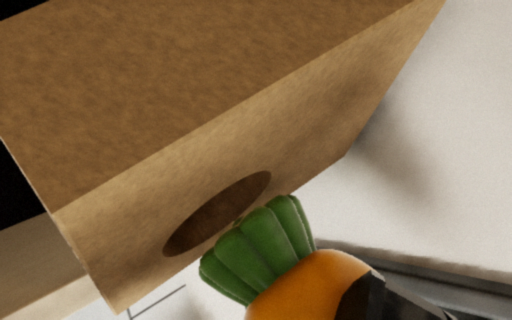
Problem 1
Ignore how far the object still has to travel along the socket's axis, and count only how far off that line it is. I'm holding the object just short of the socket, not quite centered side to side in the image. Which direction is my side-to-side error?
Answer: Rightward.
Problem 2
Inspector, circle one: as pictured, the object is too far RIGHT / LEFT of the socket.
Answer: Right
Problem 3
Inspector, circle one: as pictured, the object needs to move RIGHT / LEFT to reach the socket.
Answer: Left
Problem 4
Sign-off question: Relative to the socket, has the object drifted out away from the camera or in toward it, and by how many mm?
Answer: Out away from the camera, 6 mm
